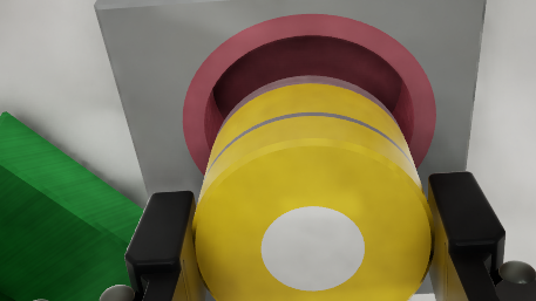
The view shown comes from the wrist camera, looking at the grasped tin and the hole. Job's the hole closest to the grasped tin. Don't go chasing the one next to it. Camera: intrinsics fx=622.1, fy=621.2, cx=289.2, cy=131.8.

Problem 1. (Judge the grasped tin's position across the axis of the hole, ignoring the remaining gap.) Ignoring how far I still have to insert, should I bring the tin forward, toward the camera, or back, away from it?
I should bring it forward.
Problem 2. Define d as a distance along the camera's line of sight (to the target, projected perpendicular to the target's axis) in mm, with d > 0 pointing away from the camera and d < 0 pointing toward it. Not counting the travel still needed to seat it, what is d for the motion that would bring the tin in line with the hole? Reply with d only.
-3.5
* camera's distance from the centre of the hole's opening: 12.4 cm
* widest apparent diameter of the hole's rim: 210 px
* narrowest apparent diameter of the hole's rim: 169 px
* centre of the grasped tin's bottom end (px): (309, 165)
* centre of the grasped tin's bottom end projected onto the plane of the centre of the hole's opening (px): (308, 143)
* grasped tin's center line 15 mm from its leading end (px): (311, 208)
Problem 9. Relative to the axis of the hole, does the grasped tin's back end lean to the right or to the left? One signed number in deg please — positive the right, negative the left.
0
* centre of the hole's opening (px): (309, 129)
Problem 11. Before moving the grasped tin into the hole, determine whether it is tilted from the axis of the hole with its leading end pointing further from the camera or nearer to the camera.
further
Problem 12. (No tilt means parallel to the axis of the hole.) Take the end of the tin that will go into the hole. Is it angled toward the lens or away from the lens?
Away from the lens
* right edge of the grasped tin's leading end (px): (406, 161)
